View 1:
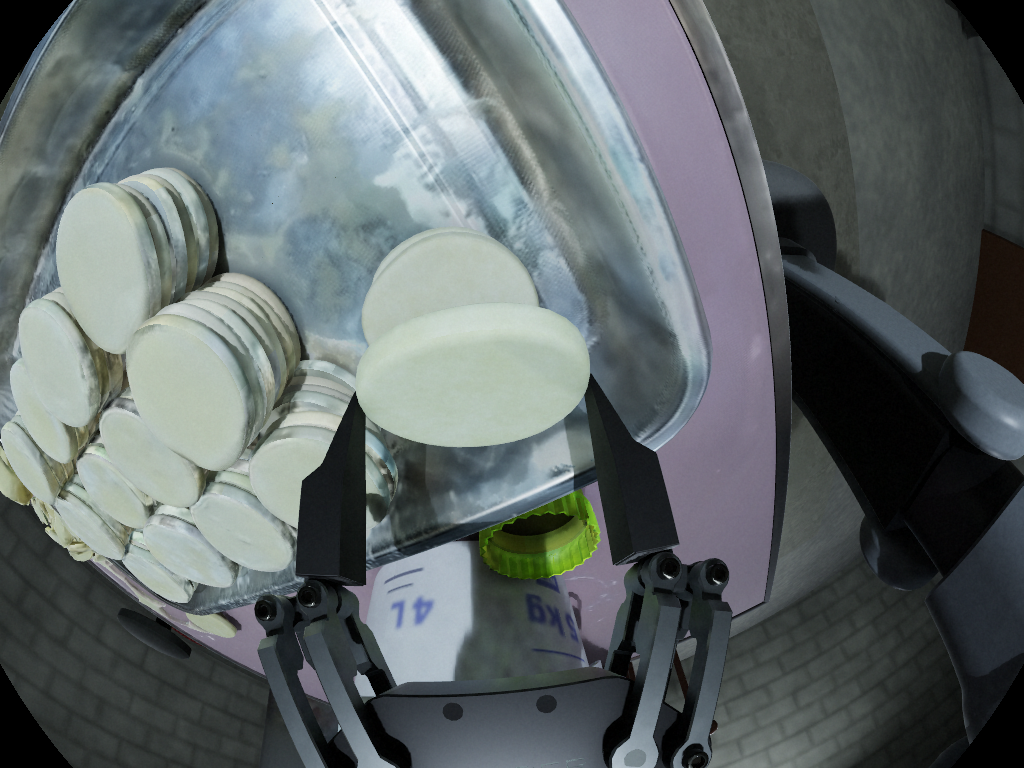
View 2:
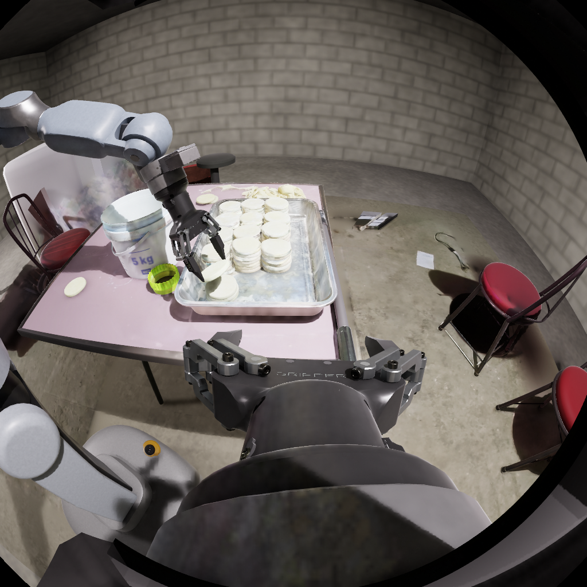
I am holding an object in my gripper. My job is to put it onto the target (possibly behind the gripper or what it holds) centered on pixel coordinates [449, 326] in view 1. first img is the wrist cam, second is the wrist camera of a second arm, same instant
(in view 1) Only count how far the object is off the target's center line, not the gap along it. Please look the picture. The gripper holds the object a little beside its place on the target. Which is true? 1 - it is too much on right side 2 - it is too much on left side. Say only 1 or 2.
1
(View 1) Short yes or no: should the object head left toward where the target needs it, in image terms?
Yes
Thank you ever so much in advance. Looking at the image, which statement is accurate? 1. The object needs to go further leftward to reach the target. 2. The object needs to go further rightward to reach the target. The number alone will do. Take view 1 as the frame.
1
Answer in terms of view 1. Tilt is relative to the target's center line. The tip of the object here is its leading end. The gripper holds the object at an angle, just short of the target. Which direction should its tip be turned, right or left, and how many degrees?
Right, 4.2 degrees
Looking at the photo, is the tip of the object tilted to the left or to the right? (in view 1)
To the left.
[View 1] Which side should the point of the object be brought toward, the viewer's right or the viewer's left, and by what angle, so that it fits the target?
The viewer's right, 4.2°
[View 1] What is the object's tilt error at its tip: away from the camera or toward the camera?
The tip is off by 27.6° toward the camera.
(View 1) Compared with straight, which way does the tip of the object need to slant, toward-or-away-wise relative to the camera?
Away from the camera
